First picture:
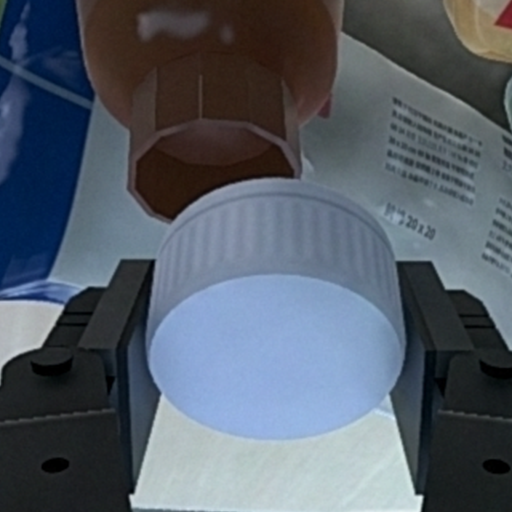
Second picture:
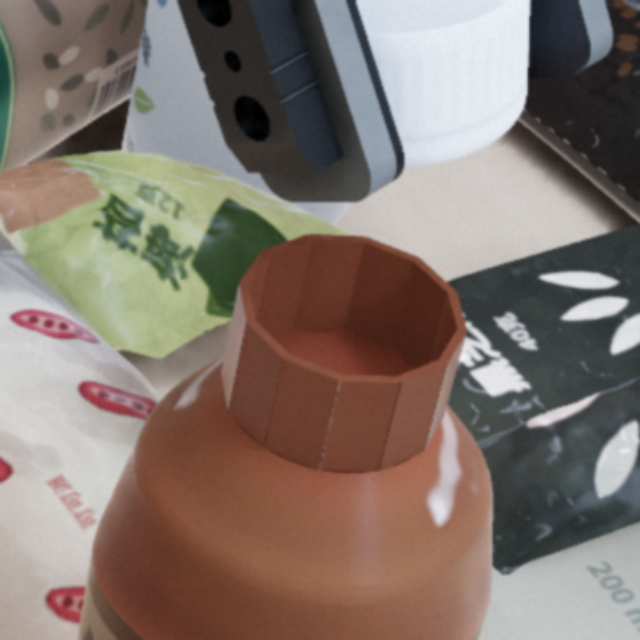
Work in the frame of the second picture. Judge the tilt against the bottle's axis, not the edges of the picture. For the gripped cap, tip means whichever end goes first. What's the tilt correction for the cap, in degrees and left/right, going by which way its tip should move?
11° left

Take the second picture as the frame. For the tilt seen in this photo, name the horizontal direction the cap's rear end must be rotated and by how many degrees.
Right, 11°

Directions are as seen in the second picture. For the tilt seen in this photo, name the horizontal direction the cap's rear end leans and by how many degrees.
Left, 11°

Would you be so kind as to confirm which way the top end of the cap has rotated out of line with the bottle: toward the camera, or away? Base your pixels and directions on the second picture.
Away

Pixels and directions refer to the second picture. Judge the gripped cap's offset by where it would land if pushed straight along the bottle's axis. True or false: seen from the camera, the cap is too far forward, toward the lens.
False
